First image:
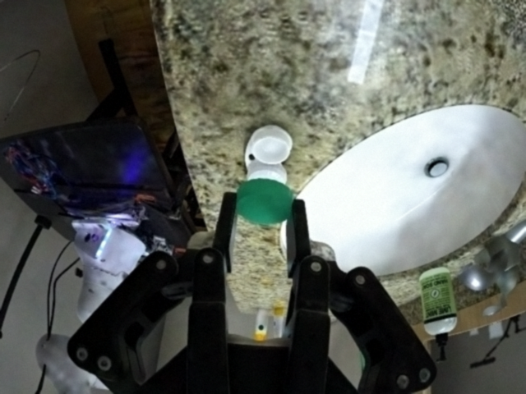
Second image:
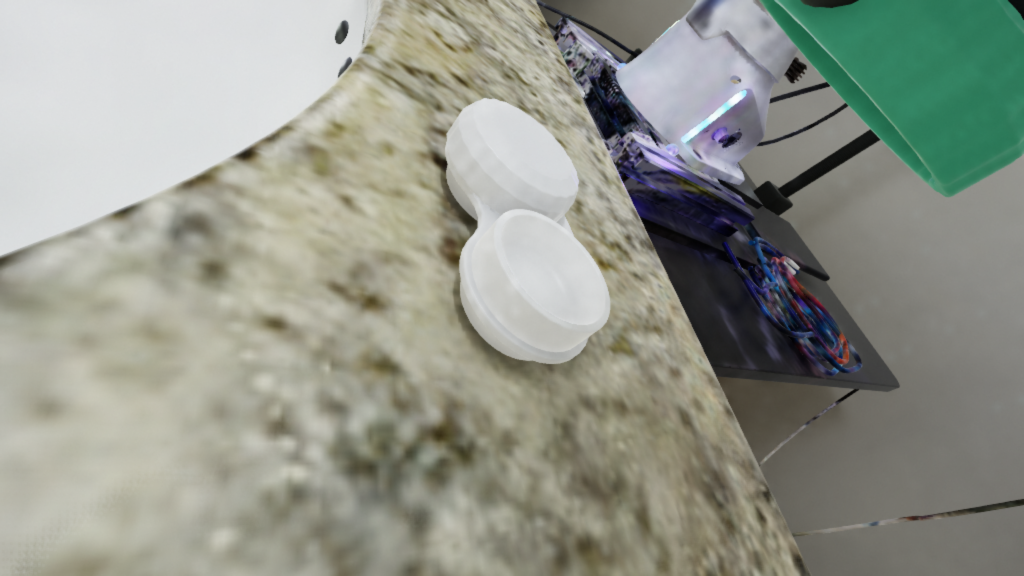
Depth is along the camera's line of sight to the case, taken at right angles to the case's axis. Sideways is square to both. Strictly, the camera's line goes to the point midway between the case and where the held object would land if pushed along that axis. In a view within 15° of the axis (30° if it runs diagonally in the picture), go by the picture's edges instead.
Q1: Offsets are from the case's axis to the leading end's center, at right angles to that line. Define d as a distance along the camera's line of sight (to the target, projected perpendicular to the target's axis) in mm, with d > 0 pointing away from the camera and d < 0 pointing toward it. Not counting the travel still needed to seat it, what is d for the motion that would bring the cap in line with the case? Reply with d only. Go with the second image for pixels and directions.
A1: 5
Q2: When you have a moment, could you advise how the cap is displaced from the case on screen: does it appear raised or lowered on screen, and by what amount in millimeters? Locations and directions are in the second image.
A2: Lowered, 6 mm
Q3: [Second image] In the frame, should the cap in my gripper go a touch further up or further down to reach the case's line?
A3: up
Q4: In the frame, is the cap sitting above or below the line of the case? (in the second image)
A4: Below
